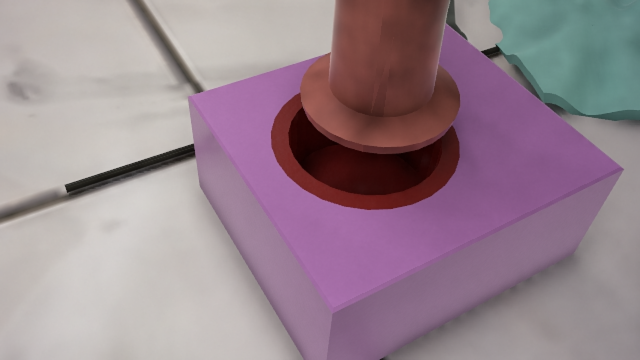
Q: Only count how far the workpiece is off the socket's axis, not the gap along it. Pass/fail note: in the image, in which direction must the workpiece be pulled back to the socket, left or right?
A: Left
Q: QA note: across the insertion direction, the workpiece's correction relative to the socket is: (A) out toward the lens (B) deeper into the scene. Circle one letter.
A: A
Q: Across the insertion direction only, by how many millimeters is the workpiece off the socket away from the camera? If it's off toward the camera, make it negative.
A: +2.6 mm
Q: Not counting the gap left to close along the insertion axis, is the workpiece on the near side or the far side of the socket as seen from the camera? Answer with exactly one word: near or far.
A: far
